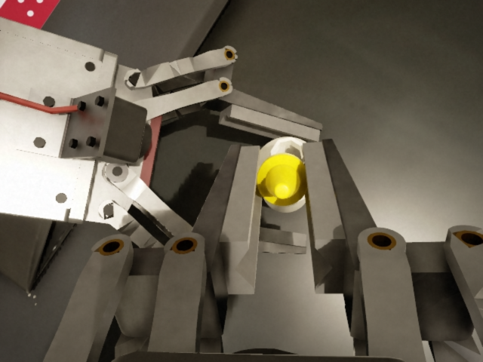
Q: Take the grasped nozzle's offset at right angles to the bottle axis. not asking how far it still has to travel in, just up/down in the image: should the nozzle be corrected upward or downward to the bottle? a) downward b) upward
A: b

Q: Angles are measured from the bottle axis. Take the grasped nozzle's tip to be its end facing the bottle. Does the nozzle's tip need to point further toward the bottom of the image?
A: Yes

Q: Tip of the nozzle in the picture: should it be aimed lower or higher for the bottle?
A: lower

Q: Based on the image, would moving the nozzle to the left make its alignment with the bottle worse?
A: Yes
